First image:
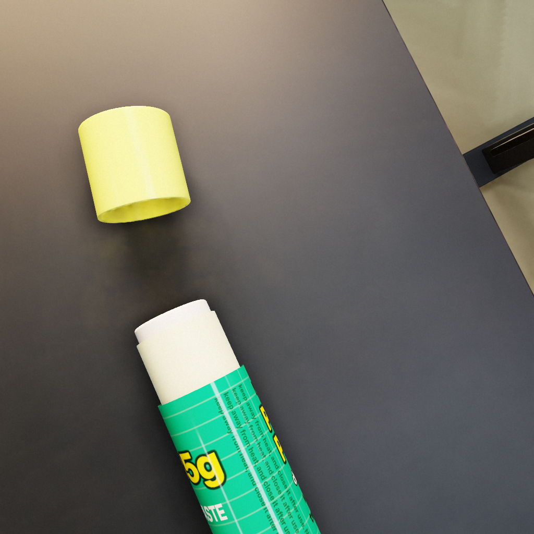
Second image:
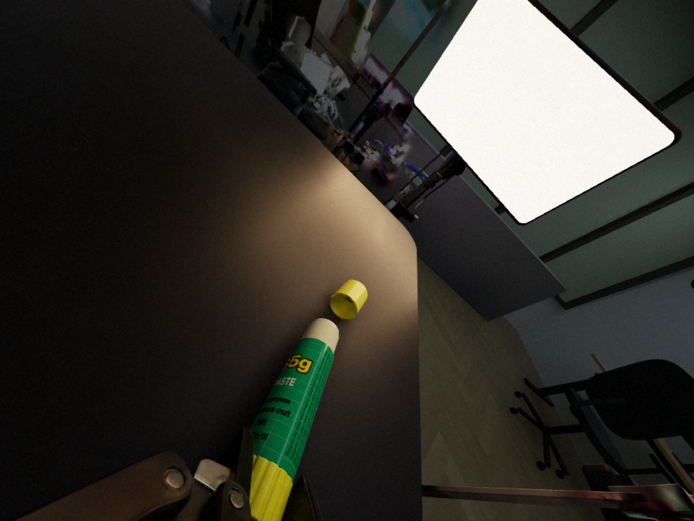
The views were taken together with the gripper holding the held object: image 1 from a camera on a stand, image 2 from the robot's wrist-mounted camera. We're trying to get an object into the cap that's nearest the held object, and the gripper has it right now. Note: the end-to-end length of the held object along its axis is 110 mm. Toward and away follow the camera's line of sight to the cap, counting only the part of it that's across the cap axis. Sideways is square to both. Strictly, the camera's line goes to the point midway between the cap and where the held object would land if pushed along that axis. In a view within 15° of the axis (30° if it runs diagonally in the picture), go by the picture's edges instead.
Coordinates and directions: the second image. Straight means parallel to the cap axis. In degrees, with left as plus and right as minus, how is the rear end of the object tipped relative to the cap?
-11.5°
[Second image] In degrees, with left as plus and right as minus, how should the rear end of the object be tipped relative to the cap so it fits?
+11.5°
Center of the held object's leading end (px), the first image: [170, 314]
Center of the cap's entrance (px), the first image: [145, 210]
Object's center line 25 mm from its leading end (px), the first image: [201, 385]
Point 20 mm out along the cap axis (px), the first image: [159, 270]
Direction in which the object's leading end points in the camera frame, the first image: [-0.43, -0.90, 0.11]
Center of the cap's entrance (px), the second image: [342, 306]
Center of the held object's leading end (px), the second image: [324, 329]
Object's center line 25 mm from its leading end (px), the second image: [314, 353]
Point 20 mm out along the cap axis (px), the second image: [333, 318]
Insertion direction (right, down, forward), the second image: [0.42, -0.37, 0.83]
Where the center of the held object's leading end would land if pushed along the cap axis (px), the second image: [342, 307]
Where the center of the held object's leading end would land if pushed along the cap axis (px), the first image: [145, 210]
